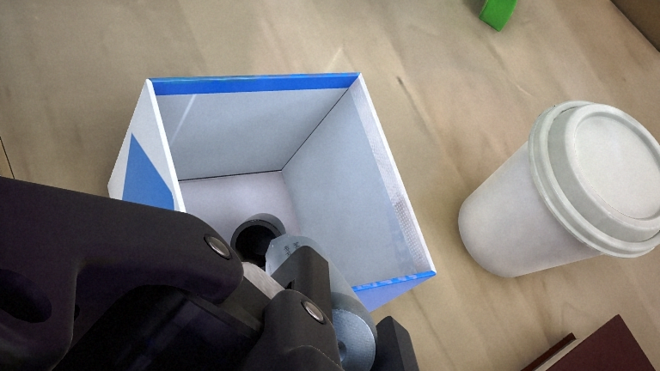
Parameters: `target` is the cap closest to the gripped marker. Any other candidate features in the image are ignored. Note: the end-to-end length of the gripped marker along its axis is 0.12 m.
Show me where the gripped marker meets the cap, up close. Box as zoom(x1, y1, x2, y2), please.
zoom(200, 140, 380, 320)
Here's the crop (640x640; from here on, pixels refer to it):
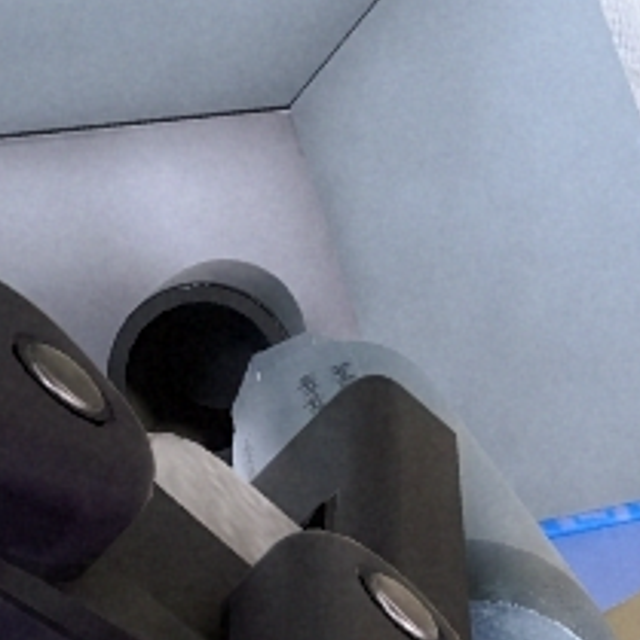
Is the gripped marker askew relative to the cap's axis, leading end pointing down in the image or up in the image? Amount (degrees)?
Unclear from this view: probably between 15.0 deg up and 16.0 deg down. A closer look or another angle would help.
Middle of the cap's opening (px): (201, 377)
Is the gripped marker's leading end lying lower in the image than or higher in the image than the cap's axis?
Higher
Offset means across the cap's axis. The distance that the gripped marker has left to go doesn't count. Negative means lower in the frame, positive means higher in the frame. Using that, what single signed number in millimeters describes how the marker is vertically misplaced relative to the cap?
+1 mm
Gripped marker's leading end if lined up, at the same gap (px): (175, 418)
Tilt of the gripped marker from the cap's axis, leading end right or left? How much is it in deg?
Hard to tell from this view: probably between 14.0 deg left and 17.0 deg right. I'd look again from closer, or from another side.
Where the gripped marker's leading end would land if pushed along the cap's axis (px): (323, 368)
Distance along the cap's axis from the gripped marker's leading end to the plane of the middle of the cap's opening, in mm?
Hard to tell when looking along the axis: about 22 to 52 mm. A side view would help.
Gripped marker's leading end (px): (310, 408)
